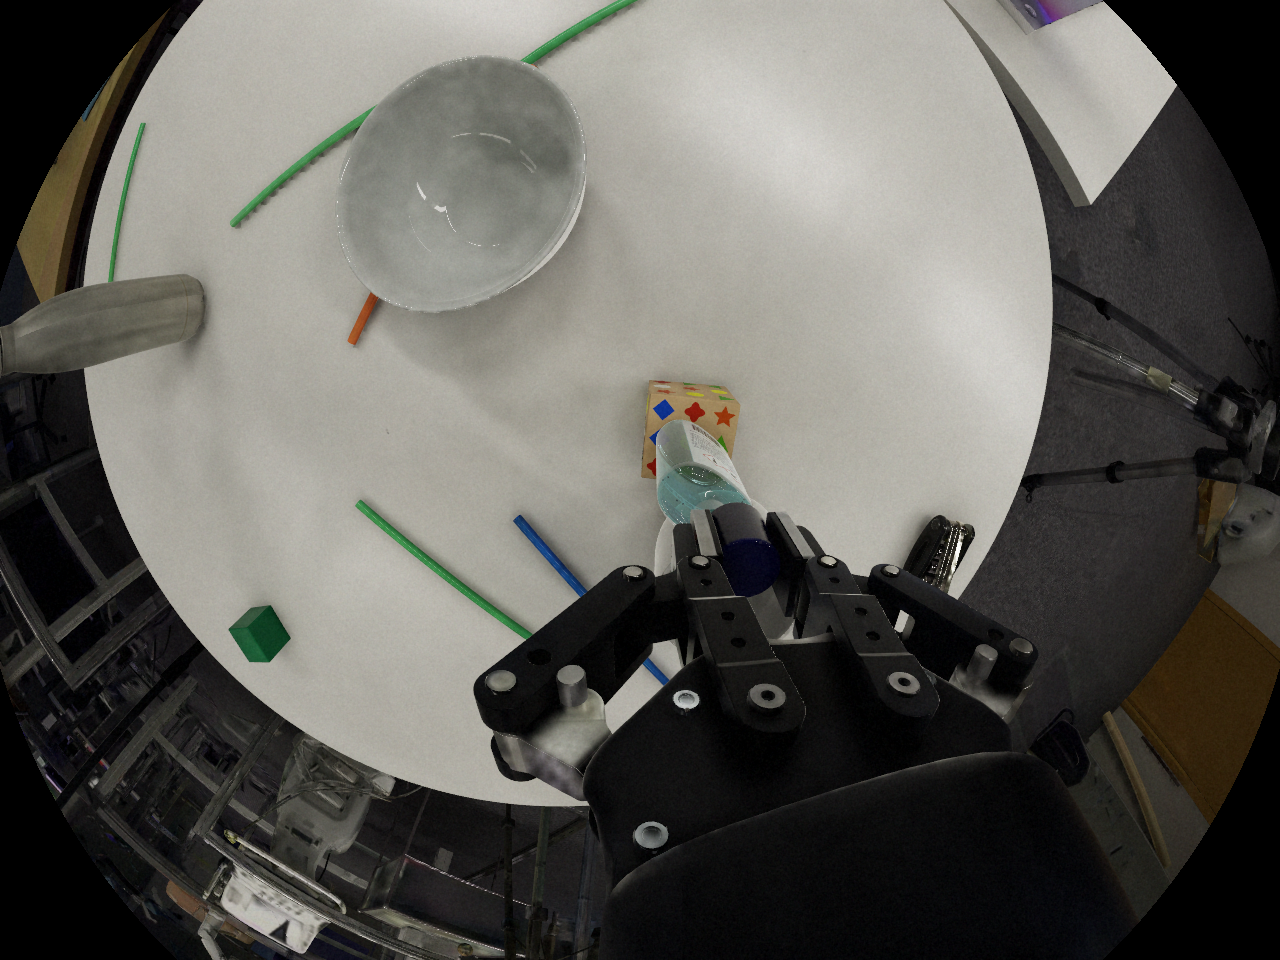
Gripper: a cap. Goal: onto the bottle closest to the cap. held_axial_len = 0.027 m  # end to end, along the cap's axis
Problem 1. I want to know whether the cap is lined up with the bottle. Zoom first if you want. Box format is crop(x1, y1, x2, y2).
crop(650, 450, 780, 580)
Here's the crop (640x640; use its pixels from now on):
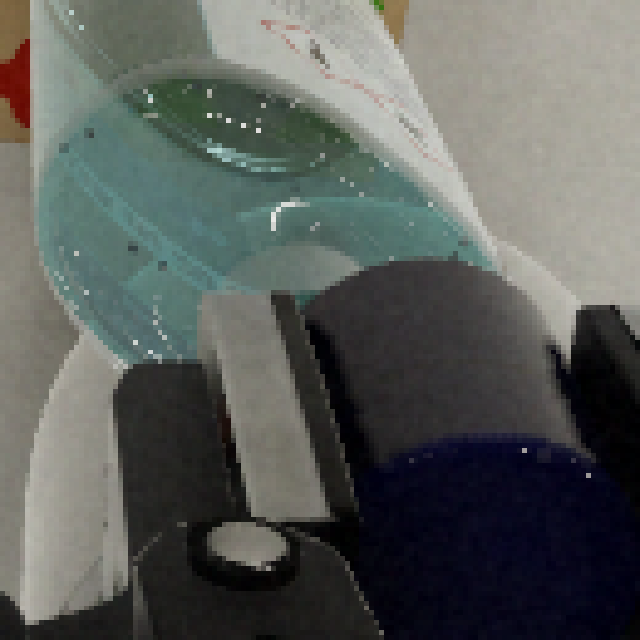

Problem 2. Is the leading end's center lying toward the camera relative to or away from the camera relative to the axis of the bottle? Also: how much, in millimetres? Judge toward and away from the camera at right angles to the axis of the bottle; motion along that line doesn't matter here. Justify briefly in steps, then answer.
Leading end at (411, 393), bottle at (296, 327)
Gap along the axis ≈ 19.1 mm
Pushed straight on, it lands at (374, 291)
Its miss has a component of 10.5 px toward the camera
Scale that way ≈ 10.62 px/mm
Offset = 10.5 / 10.62 = 1.0 mm
Final answer: Toward, 1.0 mm

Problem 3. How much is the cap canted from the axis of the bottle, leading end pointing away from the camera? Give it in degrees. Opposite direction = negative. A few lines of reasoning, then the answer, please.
If it were straight, the cap would be seen about 29° from end-on
It's seen about 33° from end-on
Its tail end leans 33 - 29 = 4° away from the camera, so its leading end points toward the camera
Final answer: -4

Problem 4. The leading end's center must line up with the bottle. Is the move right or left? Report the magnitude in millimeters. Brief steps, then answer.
Leading end at (411, 393), bottle at (296, 327)
Gap along the axis ≈ 19.1 mm
Pushed straight on, it lands at (374, 291)
Its miss has a component of 85.2 px right
Scale that way ≈ 11.8 px/mm
Offset = 85.2 / 11.8 = 7.2 mm
Final answer: Left, 7.2 mm

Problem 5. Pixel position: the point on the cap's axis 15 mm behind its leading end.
(444, 501)

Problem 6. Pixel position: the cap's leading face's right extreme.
(558, 346)

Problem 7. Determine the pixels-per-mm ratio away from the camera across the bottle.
10.6

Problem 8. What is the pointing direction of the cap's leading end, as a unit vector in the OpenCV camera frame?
[0.02, -0.42, 0.91]

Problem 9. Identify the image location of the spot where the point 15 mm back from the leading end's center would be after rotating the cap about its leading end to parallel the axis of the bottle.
(444, 488)
